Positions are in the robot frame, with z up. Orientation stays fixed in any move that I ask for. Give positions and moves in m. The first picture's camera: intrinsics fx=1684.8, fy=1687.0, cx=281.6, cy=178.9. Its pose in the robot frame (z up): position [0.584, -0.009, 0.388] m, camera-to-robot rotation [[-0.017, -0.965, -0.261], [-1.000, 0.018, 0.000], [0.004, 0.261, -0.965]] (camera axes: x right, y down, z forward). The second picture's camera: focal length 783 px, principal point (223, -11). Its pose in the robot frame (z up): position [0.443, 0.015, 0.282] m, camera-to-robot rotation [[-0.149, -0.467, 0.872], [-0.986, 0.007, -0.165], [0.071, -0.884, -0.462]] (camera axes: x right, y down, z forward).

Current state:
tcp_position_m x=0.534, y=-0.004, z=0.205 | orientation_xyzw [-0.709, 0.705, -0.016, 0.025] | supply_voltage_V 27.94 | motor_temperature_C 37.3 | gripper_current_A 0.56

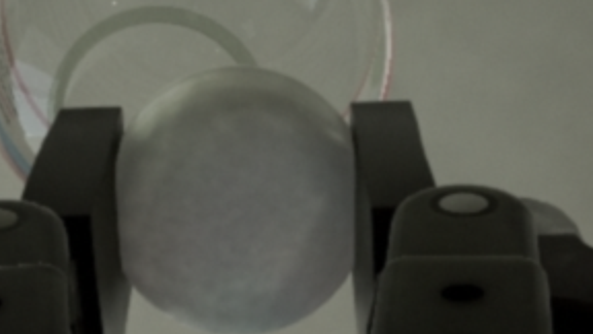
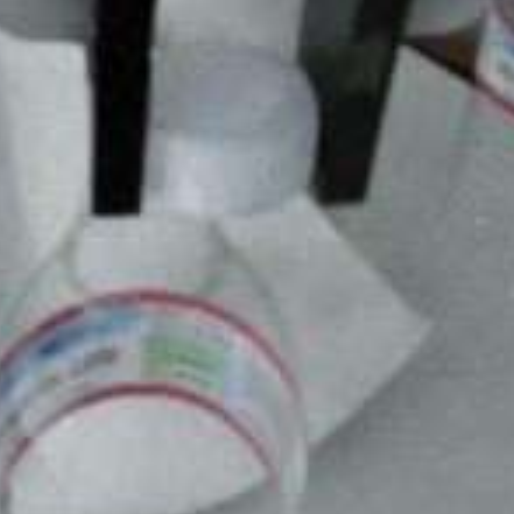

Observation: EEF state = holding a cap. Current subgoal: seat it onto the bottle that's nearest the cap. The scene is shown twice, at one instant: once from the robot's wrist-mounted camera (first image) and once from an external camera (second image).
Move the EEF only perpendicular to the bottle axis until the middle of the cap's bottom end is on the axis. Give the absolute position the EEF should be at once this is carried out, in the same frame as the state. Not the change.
x=0.537, y=0.006, z=0.205
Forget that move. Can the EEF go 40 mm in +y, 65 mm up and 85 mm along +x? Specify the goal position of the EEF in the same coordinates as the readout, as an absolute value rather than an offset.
x=0.619, y=0.036, z=0.270
